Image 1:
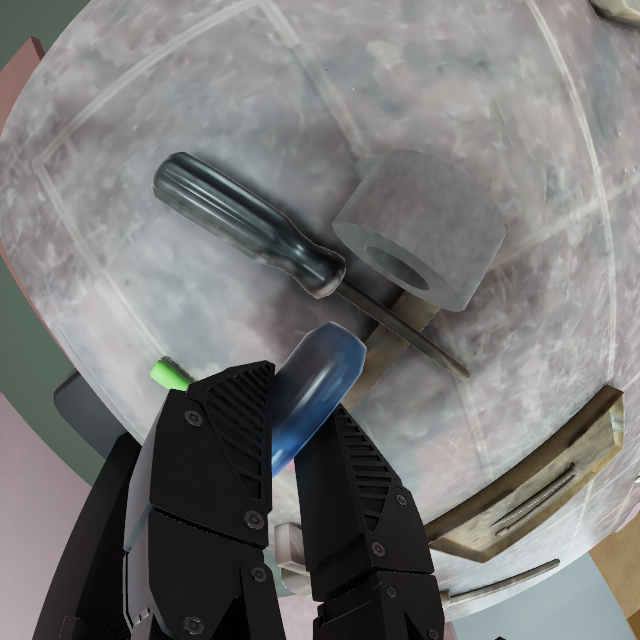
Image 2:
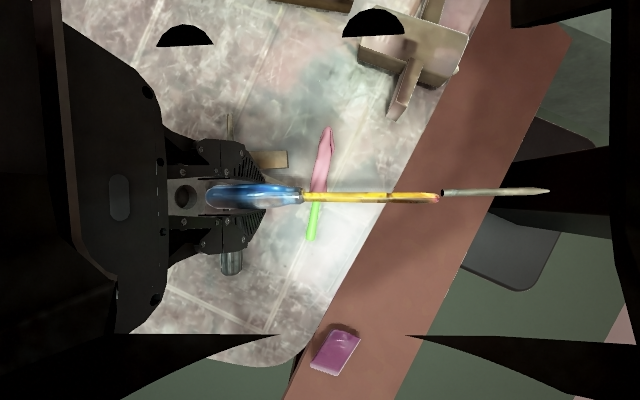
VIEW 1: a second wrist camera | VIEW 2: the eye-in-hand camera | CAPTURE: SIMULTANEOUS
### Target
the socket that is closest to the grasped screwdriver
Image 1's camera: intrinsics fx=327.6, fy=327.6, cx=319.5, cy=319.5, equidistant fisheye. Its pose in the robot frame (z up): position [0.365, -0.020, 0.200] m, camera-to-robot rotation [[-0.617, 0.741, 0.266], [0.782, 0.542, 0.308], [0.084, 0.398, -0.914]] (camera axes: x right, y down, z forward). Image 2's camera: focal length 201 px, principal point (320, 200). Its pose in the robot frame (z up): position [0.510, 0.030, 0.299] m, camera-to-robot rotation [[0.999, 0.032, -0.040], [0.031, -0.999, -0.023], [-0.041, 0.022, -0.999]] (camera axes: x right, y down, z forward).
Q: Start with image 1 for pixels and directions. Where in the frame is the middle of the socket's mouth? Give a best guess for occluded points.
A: (396, 268)

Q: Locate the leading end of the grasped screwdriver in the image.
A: (350, 331)

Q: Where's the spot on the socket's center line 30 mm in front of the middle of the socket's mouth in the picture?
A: (346, 344)

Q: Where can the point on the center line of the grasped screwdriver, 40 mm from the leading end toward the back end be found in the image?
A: (285, 416)

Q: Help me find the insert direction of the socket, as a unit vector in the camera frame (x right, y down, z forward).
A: [0.56, -0.83, -0.04]

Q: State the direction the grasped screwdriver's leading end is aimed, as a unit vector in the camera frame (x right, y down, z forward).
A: [0.58, -0.79, -0.20]

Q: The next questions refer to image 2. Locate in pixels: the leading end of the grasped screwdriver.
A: (209, 197)

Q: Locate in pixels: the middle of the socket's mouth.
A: (186, 197)

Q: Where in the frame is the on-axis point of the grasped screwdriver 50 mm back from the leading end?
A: (256, 196)

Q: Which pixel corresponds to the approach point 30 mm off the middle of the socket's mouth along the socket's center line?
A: (210, 197)

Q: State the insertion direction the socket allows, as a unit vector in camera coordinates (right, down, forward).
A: [-0.96, -0.01, 0.28]

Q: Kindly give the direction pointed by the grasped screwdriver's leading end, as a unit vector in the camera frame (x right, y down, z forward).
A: [-0.99, 0.01, 0.13]

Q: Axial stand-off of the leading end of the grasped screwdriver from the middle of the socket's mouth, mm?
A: 26.0 mm

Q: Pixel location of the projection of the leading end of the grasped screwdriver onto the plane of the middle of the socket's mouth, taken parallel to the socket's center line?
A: (189, 197)

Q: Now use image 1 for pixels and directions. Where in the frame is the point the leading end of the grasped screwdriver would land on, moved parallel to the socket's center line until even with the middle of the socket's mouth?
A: (392, 268)

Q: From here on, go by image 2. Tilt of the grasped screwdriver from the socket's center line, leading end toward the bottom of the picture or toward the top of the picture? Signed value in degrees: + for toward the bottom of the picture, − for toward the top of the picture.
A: 0.6

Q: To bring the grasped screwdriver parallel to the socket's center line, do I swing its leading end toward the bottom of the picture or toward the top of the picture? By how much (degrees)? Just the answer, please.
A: Up, 0.6°

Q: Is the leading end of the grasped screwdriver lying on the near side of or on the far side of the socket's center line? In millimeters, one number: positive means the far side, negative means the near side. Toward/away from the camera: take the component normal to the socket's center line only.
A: 3.0

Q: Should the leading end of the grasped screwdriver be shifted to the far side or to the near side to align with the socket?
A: Near side

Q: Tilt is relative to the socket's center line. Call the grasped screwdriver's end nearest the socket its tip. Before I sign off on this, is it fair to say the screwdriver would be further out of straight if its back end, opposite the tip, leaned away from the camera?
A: Yes

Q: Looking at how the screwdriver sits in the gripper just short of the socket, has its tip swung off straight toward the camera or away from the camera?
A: Its tip has swung 9.1° toward the camera.
